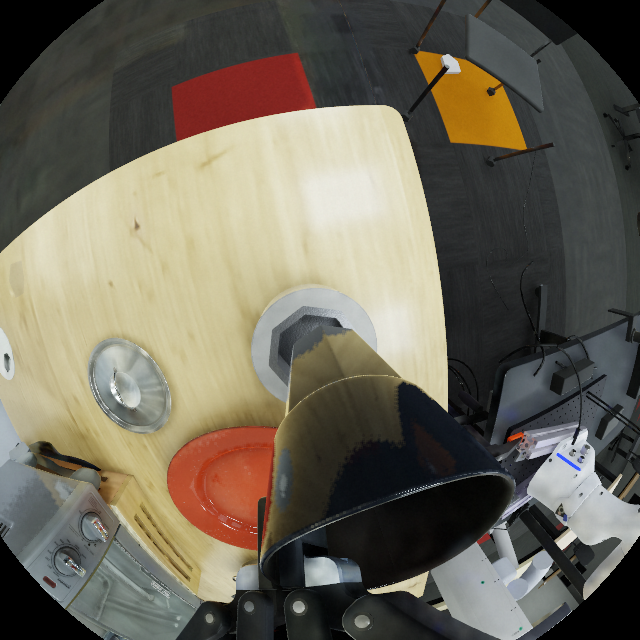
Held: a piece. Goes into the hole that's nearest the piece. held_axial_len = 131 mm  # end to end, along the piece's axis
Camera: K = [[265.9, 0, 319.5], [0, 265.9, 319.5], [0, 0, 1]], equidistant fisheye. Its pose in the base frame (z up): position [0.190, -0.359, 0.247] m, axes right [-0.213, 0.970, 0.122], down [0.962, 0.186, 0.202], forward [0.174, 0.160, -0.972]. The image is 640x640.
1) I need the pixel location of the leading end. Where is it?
(329, 362)
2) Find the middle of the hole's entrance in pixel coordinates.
(315, 352)
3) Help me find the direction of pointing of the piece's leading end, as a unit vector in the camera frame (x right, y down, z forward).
[-0.12, -0.30, 0.95]
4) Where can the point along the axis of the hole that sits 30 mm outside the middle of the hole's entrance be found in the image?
(320, 366)
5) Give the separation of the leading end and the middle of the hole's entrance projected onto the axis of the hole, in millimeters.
37.6 mm
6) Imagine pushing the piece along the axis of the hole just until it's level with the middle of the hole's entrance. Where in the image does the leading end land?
(321, 345)
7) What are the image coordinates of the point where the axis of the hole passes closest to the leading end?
(321, 370)
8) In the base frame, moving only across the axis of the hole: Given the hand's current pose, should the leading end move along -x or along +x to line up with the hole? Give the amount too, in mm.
+x, 6.8 mm
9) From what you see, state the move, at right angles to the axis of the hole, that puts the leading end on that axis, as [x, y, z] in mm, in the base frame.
[6.8, -3.6, 0.0]
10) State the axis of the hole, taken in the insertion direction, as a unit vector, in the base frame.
[0.00, 0.00, -1.00]
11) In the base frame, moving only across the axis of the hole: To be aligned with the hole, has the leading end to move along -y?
Yes
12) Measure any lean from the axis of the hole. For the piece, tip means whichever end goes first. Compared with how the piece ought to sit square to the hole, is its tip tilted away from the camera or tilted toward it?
Toward it
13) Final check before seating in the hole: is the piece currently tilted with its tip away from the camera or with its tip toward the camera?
It is tilted with its tip 5° toward the camera.
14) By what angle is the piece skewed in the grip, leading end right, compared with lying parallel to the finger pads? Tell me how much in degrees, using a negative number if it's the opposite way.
-6
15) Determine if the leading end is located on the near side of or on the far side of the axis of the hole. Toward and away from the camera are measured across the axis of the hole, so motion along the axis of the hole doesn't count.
Near side
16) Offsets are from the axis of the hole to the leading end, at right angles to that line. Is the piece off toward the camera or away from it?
toward
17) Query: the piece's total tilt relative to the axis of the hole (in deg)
6°
